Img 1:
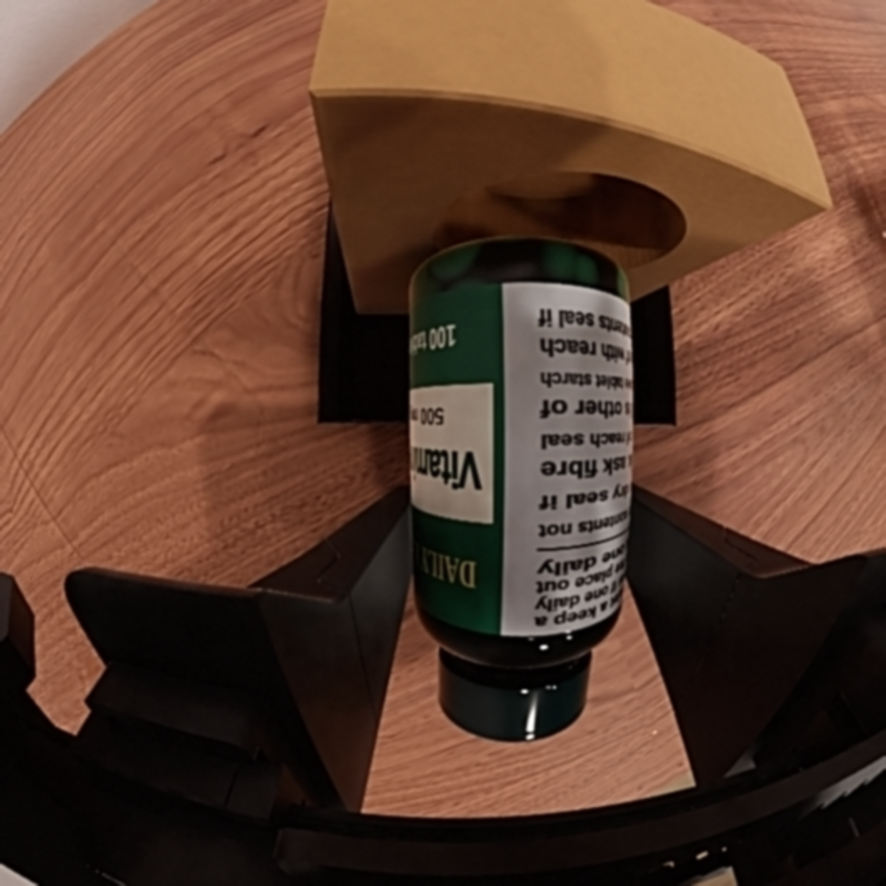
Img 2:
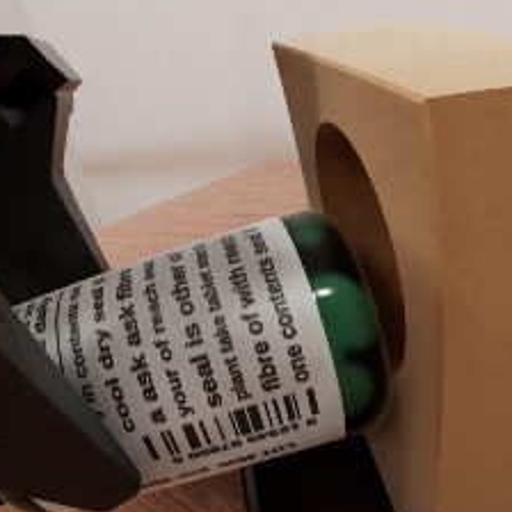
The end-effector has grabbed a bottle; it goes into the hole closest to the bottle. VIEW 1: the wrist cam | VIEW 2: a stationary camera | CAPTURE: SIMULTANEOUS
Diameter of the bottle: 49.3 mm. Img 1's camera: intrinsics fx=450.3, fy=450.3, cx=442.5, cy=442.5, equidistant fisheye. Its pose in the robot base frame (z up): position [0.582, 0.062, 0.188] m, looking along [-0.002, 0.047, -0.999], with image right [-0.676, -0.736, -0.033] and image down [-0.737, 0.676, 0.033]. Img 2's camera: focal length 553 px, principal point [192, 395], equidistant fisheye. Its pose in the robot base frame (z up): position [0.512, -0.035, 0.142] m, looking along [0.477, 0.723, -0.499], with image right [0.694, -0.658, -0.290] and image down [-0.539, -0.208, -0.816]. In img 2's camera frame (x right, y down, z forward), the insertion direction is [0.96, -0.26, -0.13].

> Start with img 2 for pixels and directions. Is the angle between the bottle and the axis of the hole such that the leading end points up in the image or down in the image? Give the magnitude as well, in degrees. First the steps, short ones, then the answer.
Leading end at [357, 313]
50 mm back along its center line: [137, 380]
If it were straight, that would be at [134, 374]
The difference has a component of 6.3 px down in the image
At about 4.53 px/mm, that's 6.3 / 4.53 = 1.4 mm
Its rear end leans asin(1.4 / 50) = 2° that way, so its leading end points up in the image
Answer: Up, 2°
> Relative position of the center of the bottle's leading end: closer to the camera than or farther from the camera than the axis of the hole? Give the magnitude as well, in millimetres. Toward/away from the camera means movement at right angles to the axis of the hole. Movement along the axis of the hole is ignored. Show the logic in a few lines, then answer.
Img 2: leading end at [357, 313], hole at [356, 249]
Img 1: leading end at [518, 268], hole at [559, 237]
Let g be the gap along the axis, d the offset away from img 2's camera, and s the offset downward in img 2
s ≈ 12.8 mm
In img 2 it looks 3.3 mm out along the axis: 0.98 g + 0.22 d - 0.01 s = 3.3
In img 1 it looks -10.1 mm across the axis (right is positive): -0.99 d + 0.16 s = -10.1
Solving: g = 0.7 mm, d = 12.3 mm
Answer: Farther, 12.3 mm
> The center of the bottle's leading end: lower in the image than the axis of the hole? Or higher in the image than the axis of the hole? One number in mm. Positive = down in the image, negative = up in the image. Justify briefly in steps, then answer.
Leading end at [357, 313], hole at [356, 249]
Gap along the axis ≈ 0.8 mm
Pushed straight in, it lands at [360, 312]
Its miss has a component of 62.9 px down in the image
Scale that way ≈ 4.91 px/mm
Offset = 62.9 / 4.91 = 12.8 mm
Answer: 12.8
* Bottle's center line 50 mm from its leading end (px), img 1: [521, 487]
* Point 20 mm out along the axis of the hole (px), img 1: [565, 335]
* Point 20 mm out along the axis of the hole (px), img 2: [256, 275]
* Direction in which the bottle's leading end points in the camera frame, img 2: [0.95, -0.28, -0.15]
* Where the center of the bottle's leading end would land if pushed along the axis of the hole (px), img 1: [517, 265]
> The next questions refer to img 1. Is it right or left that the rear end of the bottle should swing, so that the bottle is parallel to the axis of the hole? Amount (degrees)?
0°
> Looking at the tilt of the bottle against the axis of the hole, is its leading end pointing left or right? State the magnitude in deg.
0°
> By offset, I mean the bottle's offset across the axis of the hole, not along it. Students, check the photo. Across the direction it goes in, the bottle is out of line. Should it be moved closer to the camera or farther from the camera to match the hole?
Closer
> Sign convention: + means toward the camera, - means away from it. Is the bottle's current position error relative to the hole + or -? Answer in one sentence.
The error is -.
